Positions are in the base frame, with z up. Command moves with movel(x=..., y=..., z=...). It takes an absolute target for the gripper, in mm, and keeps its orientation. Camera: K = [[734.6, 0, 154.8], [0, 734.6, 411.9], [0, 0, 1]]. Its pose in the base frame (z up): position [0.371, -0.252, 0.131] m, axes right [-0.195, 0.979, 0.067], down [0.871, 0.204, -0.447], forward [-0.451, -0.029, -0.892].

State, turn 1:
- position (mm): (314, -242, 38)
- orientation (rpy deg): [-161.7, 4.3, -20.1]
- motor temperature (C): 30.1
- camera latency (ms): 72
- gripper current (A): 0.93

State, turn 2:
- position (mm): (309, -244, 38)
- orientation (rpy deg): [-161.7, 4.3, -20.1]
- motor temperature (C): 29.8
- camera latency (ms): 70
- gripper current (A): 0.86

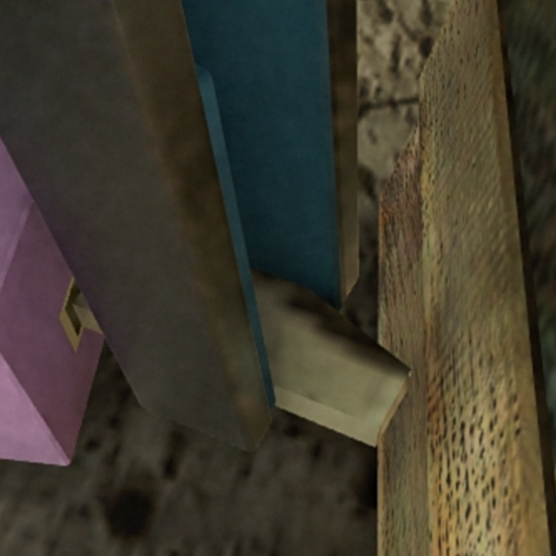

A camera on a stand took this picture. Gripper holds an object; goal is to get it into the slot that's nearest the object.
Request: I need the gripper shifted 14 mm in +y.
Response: movel(x=309, y=-230, z=38)

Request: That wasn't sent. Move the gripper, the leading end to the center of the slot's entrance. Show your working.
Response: Now at (309, -244, 38)
Move by (0, -3, -1)
x: 309 + 0 = 309
y: -244 - 3 = -247
z: 38 - 1 = 37
Answer: movel(x=309, y=-247, z=37)

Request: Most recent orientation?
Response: [-161.7, 4.3, -20.1]
